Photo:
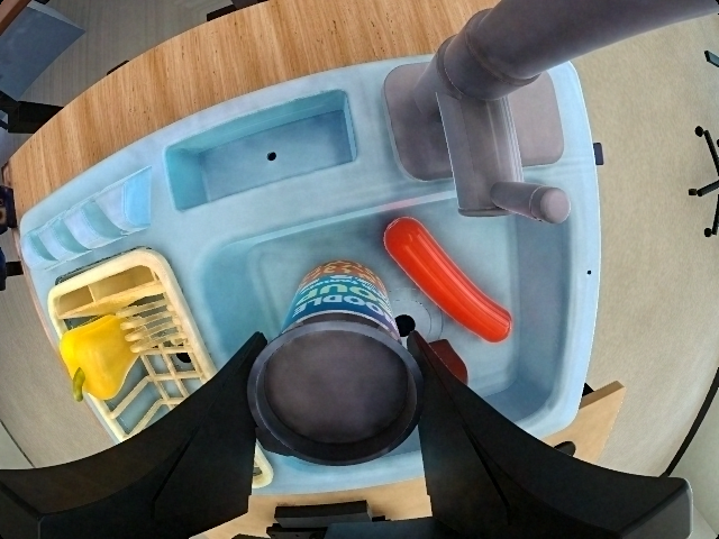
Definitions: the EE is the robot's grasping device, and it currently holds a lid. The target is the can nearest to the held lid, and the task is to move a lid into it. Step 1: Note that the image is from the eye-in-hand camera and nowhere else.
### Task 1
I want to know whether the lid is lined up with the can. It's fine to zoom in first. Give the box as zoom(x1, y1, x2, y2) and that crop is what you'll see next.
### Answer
zoom(180, 240, 460, 520)
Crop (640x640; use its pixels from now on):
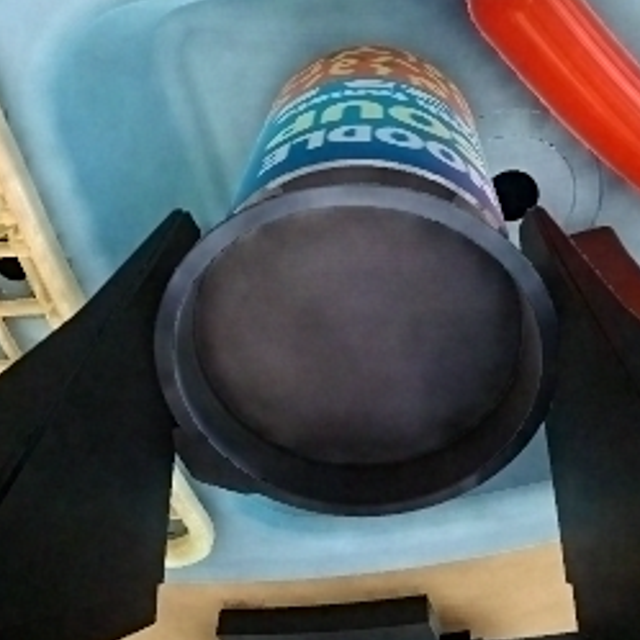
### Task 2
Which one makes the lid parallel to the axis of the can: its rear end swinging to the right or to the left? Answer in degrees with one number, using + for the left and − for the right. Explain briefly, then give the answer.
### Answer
Leading end at (358, 339)
10 mm back along its center line: (356, 371)
If it were straight, that would be at (356, 376)
The difference has a component of 0.1 px to the right
At about 6.2 px/mm, that's 0.1 / 6.2 = 0.0 mm
Its rear end leans asin(0.0 / 10) = 0° that way
=> 0
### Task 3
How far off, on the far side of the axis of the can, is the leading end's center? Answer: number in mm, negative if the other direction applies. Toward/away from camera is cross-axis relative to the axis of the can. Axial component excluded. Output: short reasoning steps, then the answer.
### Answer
Leading end at (358, 339), can at (363, 302)
Gap along the axis ≈ 16.1 mm
Pushed straight in, it lands at (360, 288)
Its miss has a component of 13.7 px nearer to the camera
Scale that way ≈ 4.15 px/mm
Offset = 13.7 / 4.15 = 3.3 mm
=> -3.3
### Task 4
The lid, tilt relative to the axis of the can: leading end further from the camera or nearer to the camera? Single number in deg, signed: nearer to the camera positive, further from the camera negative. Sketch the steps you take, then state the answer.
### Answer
Leading end at (358, 339)
10 mm back along its center line: (356, 371)
If it were straight, that would be at (356, 376)
The difference has a component of 4.7 px nearer to the camera
At about 4.52 px/mm, that's 4.7 / 4.52 = 1.0 mm
Its rear end leans asin(1.0 / 10) = 6° that way, so its leading end points further from the camera
=> -6
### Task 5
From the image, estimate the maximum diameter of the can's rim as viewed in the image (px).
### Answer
303 px
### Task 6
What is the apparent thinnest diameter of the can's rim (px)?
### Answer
244 px
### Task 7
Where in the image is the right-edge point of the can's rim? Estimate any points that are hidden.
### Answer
(515, 306)
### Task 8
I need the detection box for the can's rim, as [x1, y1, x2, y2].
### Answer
[213, 164, 515, 410]
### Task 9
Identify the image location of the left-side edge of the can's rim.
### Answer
(212, 291)
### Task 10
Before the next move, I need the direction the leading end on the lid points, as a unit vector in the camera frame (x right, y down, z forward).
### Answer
[-0.04, -0.18, 0.98]
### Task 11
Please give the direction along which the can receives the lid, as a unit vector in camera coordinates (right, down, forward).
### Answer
[-0.04, -0.28, 0.96]
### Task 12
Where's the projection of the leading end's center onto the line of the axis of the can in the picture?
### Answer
(361, 354)
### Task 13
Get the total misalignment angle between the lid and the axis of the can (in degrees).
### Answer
6°
